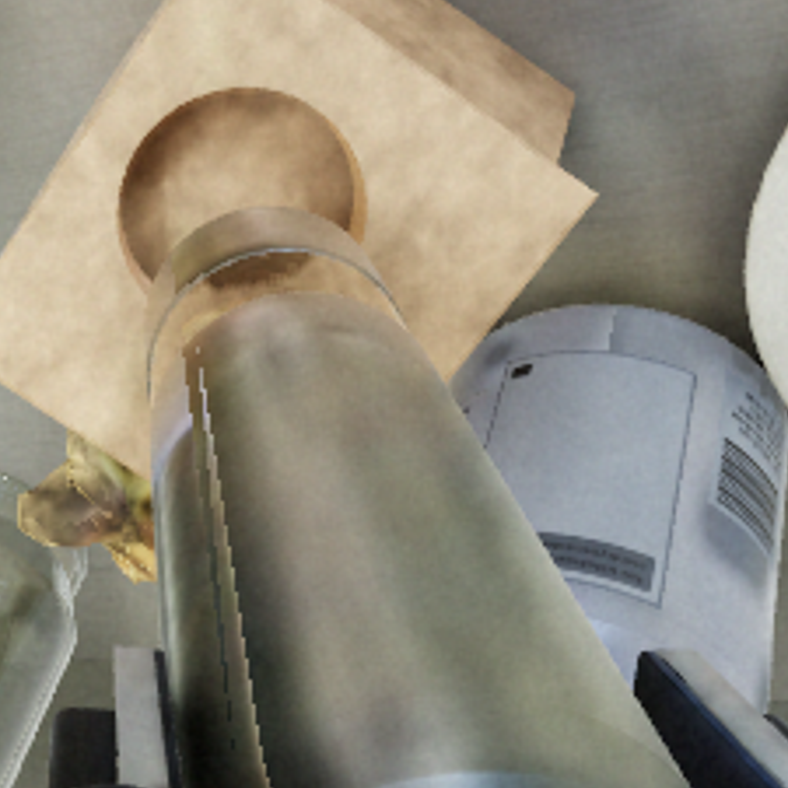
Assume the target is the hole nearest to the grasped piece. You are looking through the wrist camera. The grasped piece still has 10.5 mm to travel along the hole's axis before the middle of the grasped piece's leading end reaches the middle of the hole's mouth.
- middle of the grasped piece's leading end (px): [262, 321]
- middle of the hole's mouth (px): [240, 215]
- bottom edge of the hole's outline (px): [235, 336]
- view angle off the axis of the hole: 9°
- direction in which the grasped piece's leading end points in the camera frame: [0.05, -0.41, 0.91]
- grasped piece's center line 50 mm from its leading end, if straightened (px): [280, 377]
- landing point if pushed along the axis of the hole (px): [259, 311]
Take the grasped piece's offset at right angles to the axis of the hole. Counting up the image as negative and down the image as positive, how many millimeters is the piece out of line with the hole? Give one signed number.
+22 mm
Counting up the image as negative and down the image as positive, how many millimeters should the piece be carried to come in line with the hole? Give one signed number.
-22 mm
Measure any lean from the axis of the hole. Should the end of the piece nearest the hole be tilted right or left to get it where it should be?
right
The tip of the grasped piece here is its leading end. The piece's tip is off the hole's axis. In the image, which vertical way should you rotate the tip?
Down
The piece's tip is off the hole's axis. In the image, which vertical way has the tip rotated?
Up
